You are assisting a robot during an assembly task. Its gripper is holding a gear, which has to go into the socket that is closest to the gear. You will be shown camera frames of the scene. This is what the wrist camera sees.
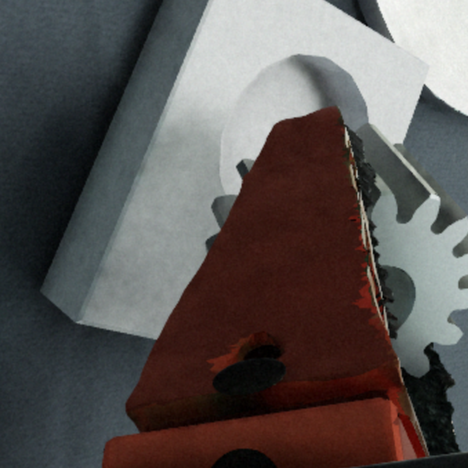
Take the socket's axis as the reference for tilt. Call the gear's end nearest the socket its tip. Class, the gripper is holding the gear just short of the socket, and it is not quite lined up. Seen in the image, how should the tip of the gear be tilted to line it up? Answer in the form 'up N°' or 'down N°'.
down 21.5°
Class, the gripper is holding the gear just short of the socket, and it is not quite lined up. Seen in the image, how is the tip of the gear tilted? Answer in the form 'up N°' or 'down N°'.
up 21.5°
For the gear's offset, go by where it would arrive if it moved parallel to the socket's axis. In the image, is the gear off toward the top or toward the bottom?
Bottom
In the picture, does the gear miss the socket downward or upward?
It misses downward in the picture.
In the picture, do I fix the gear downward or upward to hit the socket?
Fix it upward in the picture.
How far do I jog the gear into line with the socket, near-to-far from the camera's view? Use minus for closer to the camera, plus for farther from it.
+15.3 mm
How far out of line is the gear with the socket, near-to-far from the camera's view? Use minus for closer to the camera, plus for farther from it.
-15.3 mm
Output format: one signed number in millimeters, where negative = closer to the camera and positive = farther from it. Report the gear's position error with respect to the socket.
-15.3
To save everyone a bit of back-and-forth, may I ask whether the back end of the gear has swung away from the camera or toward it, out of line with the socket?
Toward
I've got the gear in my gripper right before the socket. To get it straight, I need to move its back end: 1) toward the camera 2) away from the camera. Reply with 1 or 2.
2
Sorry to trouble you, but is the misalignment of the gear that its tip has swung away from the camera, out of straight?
Yes
